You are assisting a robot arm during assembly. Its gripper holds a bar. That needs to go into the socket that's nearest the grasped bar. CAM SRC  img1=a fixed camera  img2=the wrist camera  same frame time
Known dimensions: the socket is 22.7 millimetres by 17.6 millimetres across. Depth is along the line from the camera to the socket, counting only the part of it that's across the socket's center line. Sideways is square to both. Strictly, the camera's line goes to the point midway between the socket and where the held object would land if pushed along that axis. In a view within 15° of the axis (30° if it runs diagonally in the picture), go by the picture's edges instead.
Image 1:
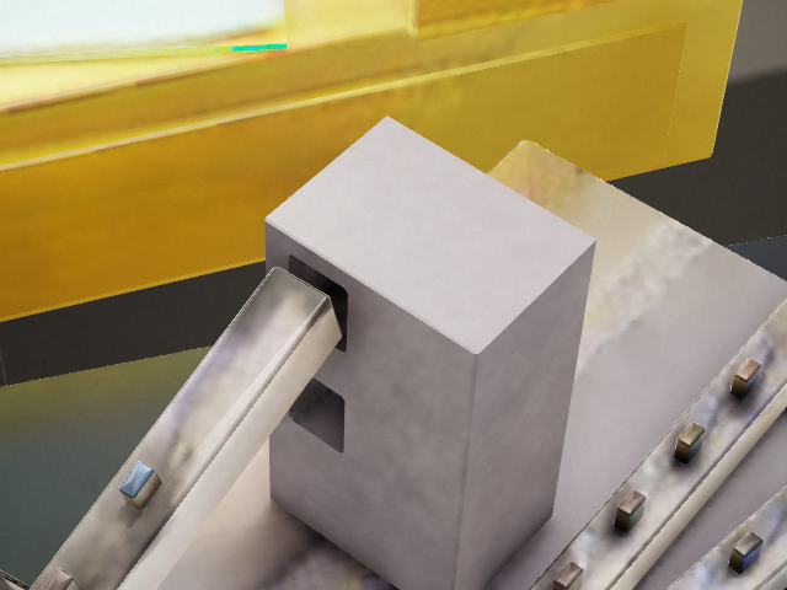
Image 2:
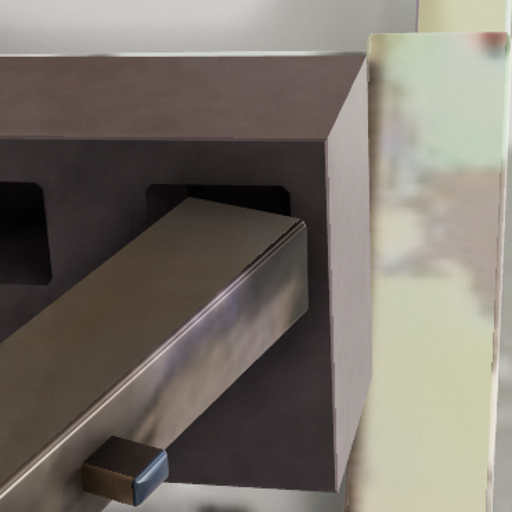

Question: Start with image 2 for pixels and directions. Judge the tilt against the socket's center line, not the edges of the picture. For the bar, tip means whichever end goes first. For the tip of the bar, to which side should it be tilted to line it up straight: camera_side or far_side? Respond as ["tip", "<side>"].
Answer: ["tip", "far_side"]
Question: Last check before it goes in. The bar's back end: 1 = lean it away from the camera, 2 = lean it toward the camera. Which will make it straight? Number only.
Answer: 2
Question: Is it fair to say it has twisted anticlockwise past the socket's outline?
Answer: No
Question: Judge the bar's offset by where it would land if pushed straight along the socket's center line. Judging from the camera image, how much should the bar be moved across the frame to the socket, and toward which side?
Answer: 5.0 mm toward the left
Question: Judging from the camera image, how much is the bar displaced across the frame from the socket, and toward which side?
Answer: 5.0 mm toward the right
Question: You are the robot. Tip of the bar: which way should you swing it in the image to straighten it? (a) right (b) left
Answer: b
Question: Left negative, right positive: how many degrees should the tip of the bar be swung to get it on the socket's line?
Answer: -13°
